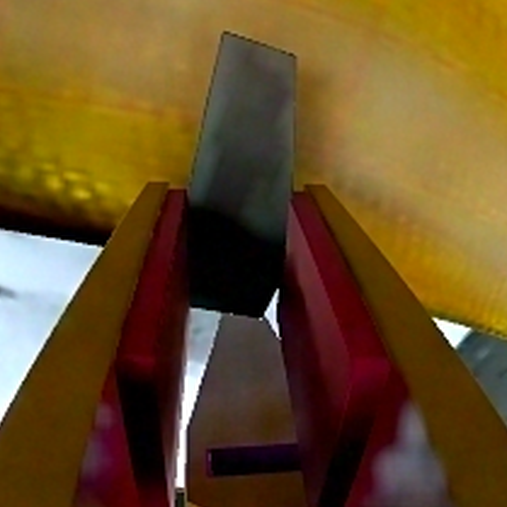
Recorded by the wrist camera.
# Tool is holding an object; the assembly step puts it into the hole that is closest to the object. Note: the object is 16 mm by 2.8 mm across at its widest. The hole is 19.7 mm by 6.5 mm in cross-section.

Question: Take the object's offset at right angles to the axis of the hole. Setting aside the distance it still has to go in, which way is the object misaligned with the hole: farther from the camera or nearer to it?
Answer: Farther

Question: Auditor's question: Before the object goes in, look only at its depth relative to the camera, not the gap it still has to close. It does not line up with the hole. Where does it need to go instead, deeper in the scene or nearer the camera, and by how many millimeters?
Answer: Nearer the camera, 8.2 mm

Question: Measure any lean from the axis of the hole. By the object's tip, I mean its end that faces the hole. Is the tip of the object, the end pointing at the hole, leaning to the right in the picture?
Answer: No

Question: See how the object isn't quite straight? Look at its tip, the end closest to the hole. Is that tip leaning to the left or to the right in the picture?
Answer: Left

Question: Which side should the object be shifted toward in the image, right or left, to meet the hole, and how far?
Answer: Right, 5.4 mm

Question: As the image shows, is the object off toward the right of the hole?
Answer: No

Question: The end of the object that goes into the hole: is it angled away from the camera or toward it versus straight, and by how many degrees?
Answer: Toward the camera, 4.5°

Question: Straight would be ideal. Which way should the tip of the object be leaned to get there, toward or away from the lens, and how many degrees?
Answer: Away from the lens, 4.5°

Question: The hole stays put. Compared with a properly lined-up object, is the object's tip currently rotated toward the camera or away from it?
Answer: The tip is rotated 4.5° toward the camera.
